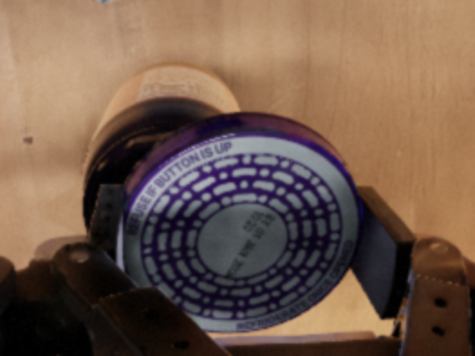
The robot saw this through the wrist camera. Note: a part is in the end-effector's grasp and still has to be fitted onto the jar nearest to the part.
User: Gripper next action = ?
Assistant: Swing the part's tail end 2.4° left and 9.0° closer to the camera, pivoting on its leading end. Move the part 20.6 mm left and 13.8 mm farther from the camera. Then slide it straight on.
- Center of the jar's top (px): (169, 222)
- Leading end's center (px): (238, 224)
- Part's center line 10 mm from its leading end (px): (243, 246)
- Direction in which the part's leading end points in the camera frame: [-0.01, -0.48, 0.88]
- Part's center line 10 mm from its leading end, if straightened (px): (242, 241)
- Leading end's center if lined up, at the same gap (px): (167, 273)
